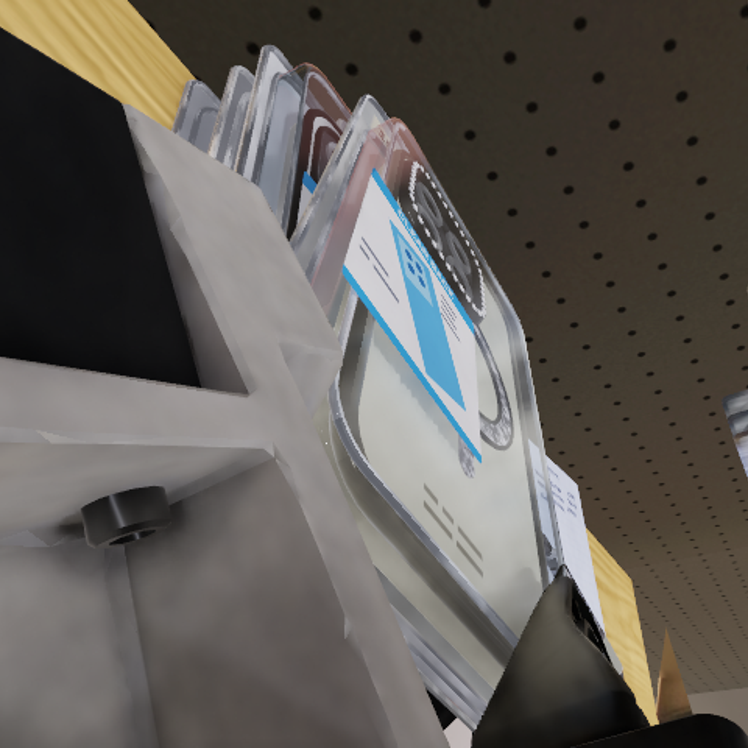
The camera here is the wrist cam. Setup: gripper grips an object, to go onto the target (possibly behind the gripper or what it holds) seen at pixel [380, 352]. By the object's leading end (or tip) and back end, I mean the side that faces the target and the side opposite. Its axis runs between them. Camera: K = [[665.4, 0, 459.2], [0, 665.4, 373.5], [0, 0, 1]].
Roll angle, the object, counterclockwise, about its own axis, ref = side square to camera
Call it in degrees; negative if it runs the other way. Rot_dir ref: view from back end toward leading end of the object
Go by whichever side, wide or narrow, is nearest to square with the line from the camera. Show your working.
Across its leading end, its midline runs from [319, 177] to [514, 461]
Square to the camera, that would run from [346, 167] to [511, 505]
So it's rolled about 27° counterclockwise
So: 27

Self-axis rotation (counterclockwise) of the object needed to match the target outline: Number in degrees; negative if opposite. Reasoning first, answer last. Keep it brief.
Across its leading end, its midline runs from [319, 177] to [514, 461]
Matched to the target, that would run from [314, 214] to [506, 421]
So it's rolled about 19° clockwise
So: 19

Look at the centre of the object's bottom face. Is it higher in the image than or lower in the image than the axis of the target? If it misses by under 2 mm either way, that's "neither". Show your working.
Leading end at [430, 339], target at [380, 352]
Gap along the axis ≈ 16.0 mm
Pushed straight on, it lands at [382, 356]
Its miss has a component of 4.3 px down in the image
Scale that way ≈ 3.44 px/mm
Offset = 4.3 / 3.44 = 1.2 mm
So: neither

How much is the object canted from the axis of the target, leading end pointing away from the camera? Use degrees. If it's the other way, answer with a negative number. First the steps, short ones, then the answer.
If it were straight, the object would be seen about 69° from end-on
It's seen about 74° from end-on
Its back end leans 74 - 69 = 5° away from the camera, so its leading end points toward the camera
So: -5

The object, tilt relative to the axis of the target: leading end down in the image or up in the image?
Down

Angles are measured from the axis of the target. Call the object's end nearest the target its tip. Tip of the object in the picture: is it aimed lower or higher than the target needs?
lower
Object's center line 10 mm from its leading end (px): [461, 324]
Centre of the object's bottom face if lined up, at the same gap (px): [429, 335]
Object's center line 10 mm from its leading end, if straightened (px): [462, 328]
